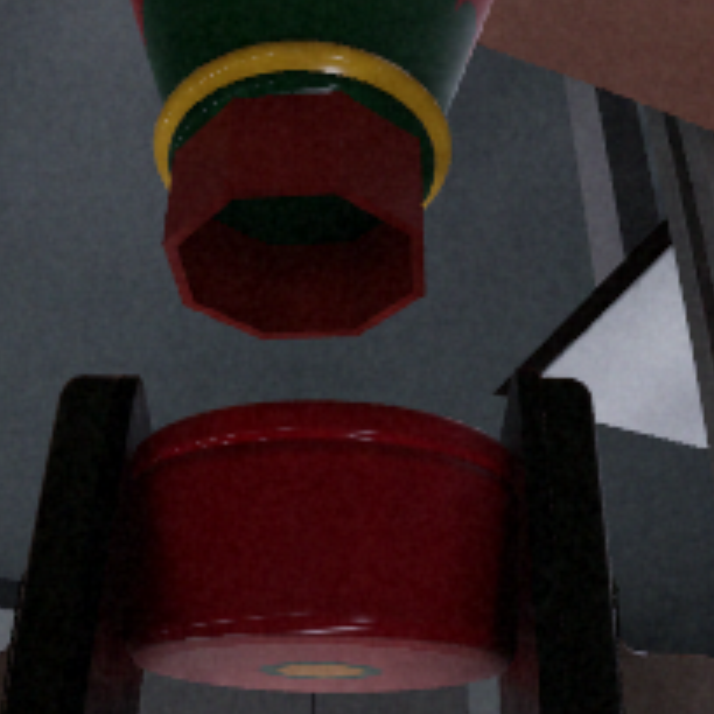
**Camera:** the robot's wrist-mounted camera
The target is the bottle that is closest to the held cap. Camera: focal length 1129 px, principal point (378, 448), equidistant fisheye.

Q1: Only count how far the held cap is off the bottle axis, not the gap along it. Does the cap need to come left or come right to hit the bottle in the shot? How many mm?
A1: Left, 3.2 mm

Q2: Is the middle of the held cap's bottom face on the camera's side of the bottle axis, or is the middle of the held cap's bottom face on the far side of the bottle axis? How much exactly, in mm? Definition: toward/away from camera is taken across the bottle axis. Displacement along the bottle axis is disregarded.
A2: camera's side, 8.4 mm

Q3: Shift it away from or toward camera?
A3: Away

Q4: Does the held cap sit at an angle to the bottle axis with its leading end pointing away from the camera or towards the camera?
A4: towards

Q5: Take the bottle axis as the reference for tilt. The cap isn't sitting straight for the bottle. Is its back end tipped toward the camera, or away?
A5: Away

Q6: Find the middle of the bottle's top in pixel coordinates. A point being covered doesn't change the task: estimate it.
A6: (297, 269)

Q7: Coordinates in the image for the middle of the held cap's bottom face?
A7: (324, 467)

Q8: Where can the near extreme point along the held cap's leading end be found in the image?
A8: (329, 394)

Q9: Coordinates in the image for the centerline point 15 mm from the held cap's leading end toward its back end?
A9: (321, 628)

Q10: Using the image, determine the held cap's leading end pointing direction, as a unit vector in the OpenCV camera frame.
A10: [0.00, -0.94, 0.33]

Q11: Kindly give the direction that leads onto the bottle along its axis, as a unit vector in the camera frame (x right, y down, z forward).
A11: [-0.01, -0.89, 0.46]

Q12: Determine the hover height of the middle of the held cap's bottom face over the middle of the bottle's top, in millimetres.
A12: 28.7 mm

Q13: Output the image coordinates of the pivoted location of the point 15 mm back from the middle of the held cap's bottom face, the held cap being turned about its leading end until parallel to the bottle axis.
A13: (322, 622)

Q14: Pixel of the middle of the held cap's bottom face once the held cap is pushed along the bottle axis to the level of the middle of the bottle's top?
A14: (328, 223)

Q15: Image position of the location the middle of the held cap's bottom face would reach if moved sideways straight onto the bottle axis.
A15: (289, 504)
